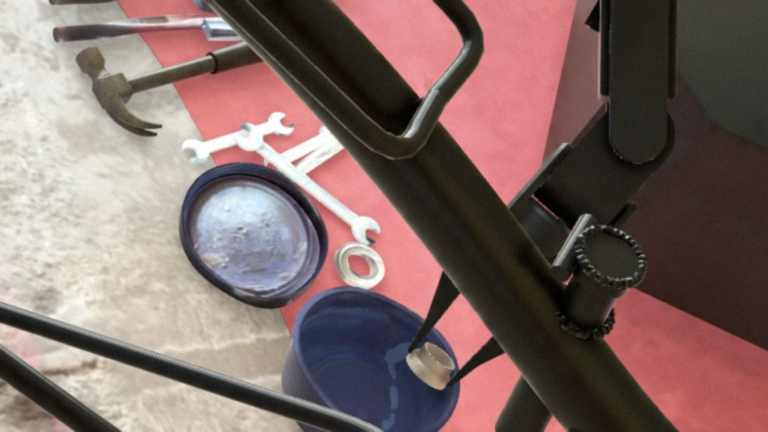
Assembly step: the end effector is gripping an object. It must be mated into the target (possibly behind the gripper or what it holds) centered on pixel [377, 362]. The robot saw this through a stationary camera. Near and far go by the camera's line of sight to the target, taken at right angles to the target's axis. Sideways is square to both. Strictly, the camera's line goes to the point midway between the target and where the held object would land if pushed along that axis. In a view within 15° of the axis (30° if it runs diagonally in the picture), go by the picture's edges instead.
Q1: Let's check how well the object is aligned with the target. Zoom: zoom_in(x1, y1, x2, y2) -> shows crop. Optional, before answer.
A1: zoom_in(170, 2, 600, 432)
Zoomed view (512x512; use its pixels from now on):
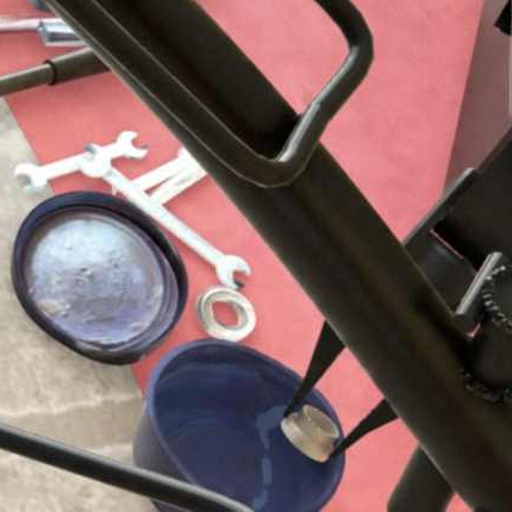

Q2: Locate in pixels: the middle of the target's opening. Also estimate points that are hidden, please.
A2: (246, 429)

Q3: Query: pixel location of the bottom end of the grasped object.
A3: (304, 441)

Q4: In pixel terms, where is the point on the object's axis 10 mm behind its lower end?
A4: (313, 430)

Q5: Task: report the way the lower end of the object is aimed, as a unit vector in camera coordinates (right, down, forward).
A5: [-0.62, 0.73, 0.29]

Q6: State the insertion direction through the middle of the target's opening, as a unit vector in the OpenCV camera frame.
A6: [-0.41, 0.56, 0.72]

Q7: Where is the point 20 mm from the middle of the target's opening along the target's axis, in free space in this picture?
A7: (259, 413)

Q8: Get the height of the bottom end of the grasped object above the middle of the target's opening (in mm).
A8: 20.5

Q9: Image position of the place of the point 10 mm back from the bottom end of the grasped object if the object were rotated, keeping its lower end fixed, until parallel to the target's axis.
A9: (310, 433)

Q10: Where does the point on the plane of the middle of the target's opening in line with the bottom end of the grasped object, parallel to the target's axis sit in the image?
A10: (290, 456)

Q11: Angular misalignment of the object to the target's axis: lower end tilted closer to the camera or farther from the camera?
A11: closer
